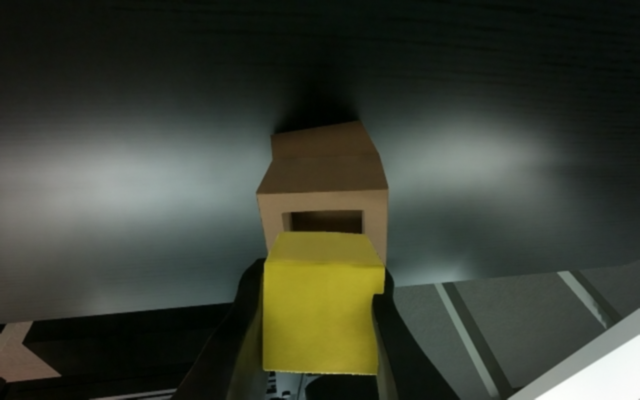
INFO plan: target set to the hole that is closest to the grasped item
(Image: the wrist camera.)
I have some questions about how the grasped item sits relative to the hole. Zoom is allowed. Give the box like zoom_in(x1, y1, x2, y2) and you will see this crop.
zoom_in(110, 70, 440, 400)
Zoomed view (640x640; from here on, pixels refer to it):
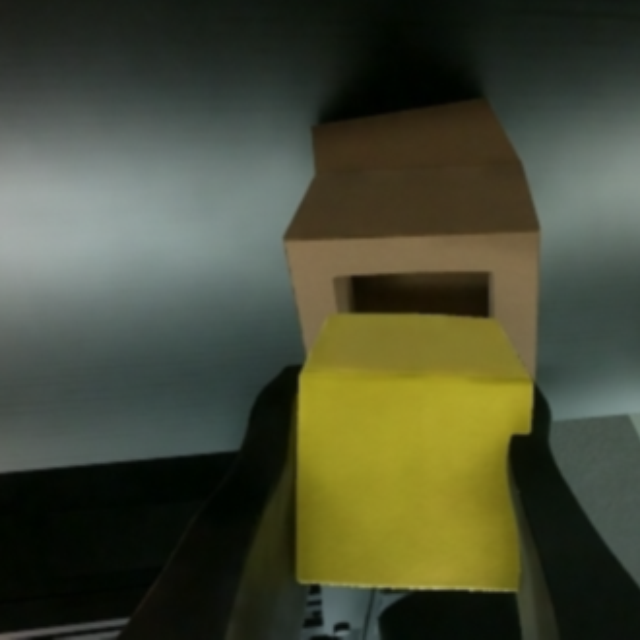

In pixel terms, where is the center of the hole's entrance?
[416, 337]

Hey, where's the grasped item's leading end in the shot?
[410, 394]

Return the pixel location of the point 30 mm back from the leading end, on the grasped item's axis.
[407, 469]

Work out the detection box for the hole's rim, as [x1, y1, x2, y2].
[330, 269, 494, 395]

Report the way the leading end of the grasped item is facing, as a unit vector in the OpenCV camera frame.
[0.02, -0.16, 0.99]

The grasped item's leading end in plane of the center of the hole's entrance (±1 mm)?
no

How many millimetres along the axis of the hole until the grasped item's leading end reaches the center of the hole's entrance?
27.7 mm

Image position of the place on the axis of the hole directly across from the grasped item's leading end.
[410, 418]

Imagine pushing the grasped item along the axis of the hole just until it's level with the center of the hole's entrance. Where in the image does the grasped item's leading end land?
[417, 315]

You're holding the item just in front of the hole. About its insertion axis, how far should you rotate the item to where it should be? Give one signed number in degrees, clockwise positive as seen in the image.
-5°

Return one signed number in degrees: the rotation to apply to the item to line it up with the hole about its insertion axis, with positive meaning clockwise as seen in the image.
-5

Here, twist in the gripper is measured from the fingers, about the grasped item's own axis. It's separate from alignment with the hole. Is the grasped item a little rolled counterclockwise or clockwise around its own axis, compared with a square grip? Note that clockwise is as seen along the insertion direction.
clockwise

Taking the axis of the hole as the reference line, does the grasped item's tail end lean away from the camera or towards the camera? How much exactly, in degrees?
towards, 21°

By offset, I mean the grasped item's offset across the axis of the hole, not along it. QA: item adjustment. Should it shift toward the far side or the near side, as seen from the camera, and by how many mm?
Far side, 6.8 mm

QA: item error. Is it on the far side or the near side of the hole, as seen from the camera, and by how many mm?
Near side, 6.8 mm
